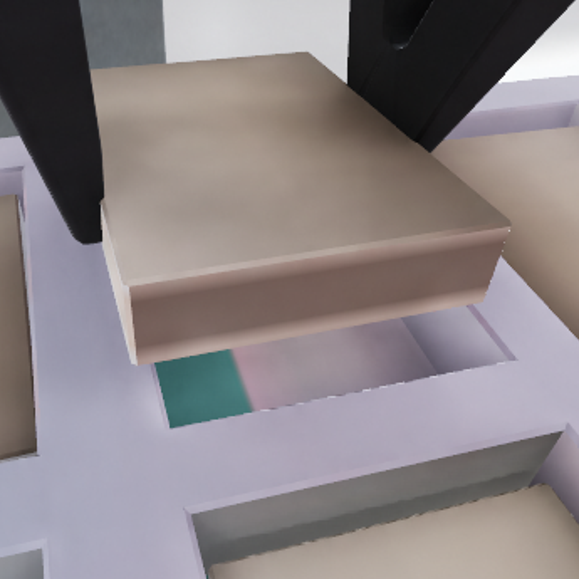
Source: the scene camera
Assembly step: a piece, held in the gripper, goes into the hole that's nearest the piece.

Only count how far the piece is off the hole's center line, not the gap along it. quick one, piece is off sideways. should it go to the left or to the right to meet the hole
to the right
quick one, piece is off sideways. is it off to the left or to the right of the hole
to the left
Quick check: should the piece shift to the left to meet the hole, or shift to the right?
It should shift to the right.
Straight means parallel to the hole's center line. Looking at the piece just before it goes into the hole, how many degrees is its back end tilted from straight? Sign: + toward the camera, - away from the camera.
-3.4°
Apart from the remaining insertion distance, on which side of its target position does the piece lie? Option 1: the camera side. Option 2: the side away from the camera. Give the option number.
1
